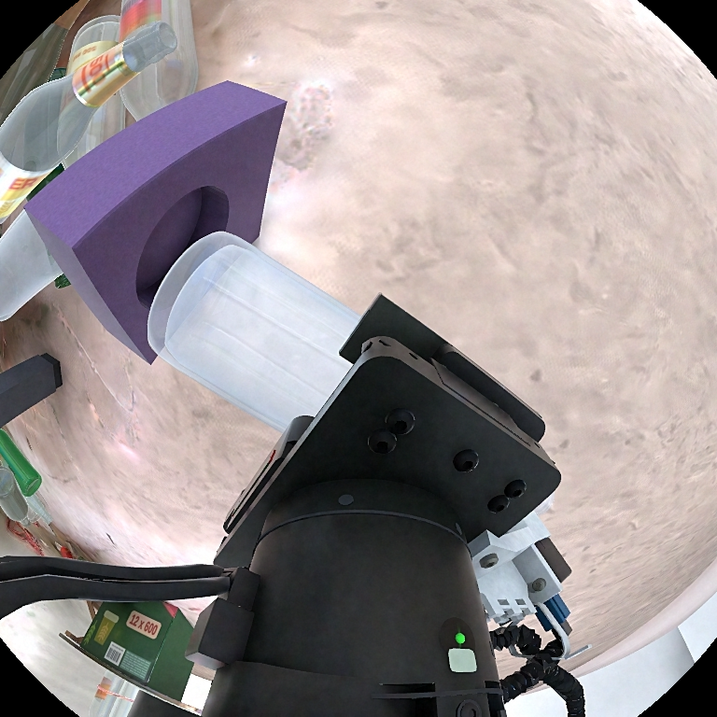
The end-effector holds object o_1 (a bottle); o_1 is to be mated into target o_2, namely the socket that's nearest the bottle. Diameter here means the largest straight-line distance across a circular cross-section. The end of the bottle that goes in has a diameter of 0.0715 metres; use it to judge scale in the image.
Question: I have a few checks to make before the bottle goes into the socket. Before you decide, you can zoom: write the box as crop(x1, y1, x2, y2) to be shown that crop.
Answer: crop(70, 50, 490, 470)
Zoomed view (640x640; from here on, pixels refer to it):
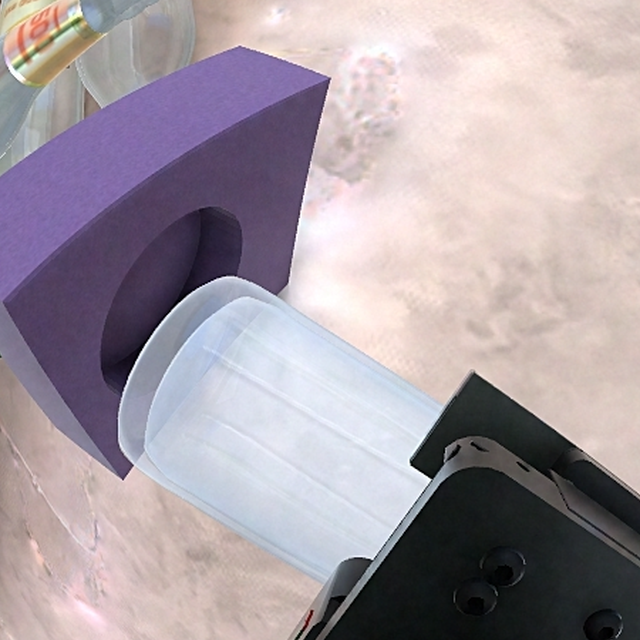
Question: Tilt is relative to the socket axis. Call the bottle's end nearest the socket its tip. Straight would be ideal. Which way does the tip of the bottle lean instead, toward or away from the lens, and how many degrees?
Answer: Toward the lens, 4°
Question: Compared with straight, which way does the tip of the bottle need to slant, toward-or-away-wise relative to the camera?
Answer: Away from the camera
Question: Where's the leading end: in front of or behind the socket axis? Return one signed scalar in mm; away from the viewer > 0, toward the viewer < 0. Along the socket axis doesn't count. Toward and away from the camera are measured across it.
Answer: -1.7
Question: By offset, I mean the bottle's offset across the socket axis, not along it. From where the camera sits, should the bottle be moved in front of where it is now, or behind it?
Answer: behind
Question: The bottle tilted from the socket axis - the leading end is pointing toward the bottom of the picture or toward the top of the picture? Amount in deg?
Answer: Up, 1°
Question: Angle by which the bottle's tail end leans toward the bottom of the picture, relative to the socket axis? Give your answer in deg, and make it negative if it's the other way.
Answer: 1
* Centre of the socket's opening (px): (177, 305)
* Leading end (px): (178, 364)
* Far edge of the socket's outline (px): (209, 331)
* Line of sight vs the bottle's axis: 69°
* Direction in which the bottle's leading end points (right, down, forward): [-0.82, -0.53, -0.21]
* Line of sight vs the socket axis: 61°
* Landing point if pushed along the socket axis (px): (149, 345)
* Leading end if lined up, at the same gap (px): (206, 323)
